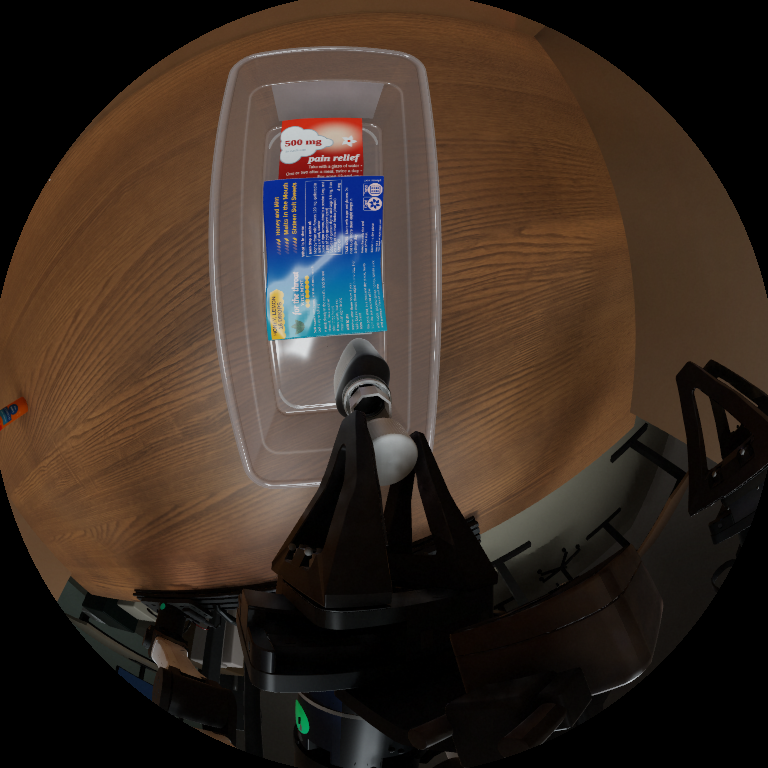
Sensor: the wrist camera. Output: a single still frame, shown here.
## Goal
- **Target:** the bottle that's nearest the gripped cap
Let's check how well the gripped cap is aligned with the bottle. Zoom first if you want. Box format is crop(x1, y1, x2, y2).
crop(320, 350, 450, 480)
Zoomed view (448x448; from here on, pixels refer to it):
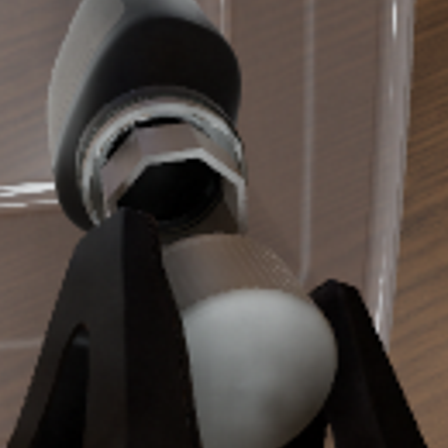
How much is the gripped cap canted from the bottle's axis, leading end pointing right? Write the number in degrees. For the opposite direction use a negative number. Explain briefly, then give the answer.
Leading end at (202, 325)
10 mm back along its center line: (224, 362)
If it were straight, that would be at (216, 363)
The difference has a component of 8.3 px right
At about 7.42 px/mm, that's 8.3 / 7.42 = 1.1 mm
Its tail end leans asin(1.1 / 10) = 6° that way, so its leading end points left
=> -6
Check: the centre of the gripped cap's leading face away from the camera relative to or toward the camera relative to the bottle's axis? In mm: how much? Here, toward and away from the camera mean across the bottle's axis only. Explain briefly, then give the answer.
Leading end at (202, 325), bottle at (178, 216)
Gap along the axis ≈ 23.5 mm
Pushed straight on, it lands at (175, 251)
Its miss has a component of 31.2 px away from the camera
Scale that way ≈ 5.36 px/mm
Offset = 31.2 / 5.36 = 5.8 mm
=> 5.8 mm away
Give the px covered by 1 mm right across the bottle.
6.1
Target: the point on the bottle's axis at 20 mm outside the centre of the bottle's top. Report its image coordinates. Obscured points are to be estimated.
(201, 275)
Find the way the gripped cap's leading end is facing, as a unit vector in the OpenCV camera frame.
[-0.32, -0.32, 0.89]
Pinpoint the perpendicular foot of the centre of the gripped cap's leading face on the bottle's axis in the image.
(206, 287)
